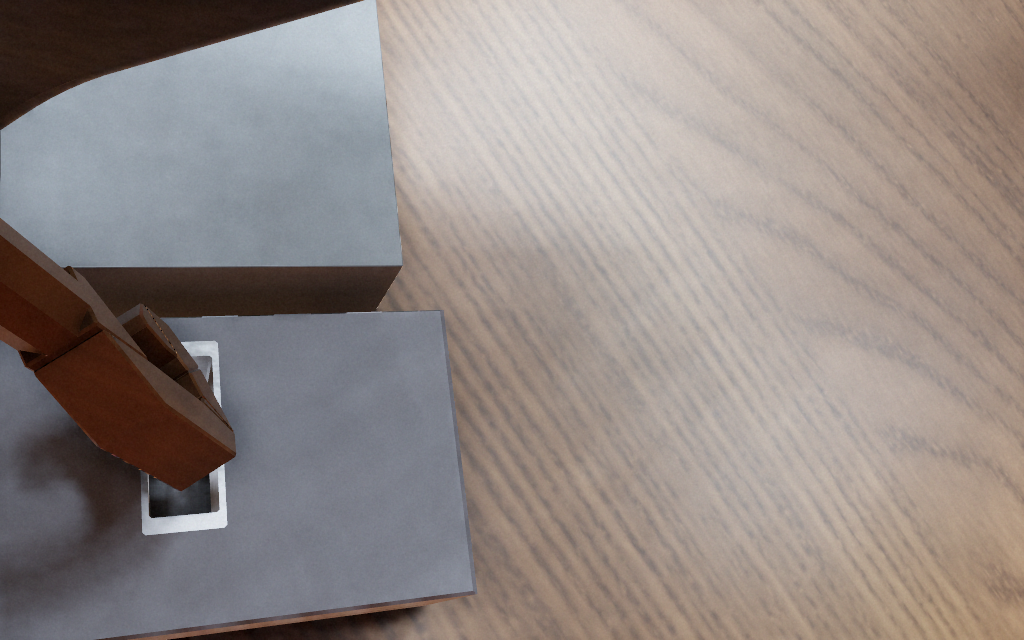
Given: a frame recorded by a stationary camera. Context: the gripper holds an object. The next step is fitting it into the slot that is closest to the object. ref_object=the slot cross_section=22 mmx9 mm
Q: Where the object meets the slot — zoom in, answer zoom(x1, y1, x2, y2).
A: zoom(0, 100, 540, 640)
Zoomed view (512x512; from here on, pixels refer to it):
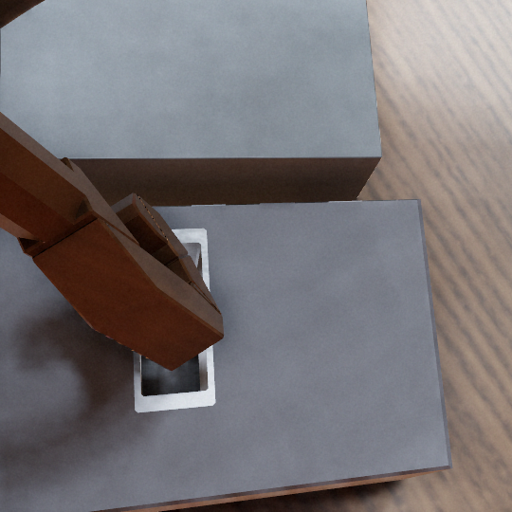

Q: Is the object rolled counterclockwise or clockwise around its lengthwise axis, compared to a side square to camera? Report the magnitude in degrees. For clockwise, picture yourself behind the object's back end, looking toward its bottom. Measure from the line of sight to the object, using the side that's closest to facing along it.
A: 23° clockwise

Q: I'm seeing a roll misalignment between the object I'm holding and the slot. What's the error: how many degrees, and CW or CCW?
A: 24° CCW

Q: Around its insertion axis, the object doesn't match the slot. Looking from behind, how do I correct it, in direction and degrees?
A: Clockwise by 24°

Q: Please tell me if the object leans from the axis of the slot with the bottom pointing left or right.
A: right

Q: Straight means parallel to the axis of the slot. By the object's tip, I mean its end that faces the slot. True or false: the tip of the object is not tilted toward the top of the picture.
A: True

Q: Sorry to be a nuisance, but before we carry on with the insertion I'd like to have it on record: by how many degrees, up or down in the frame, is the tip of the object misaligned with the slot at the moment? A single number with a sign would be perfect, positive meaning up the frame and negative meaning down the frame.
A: -4°
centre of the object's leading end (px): [180, 301]
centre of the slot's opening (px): [172, 316]
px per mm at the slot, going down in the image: 6.9
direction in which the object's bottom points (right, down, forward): [0.13, 0.39, 0.91]

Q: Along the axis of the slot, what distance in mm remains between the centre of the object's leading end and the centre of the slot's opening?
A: Hard to tell from nearly end-on: probably 0 to 15 mm. A side view would help.
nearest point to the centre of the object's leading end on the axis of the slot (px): [173, 300]
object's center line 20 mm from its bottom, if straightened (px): [185, 262]
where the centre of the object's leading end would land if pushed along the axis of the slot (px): [178, 317]
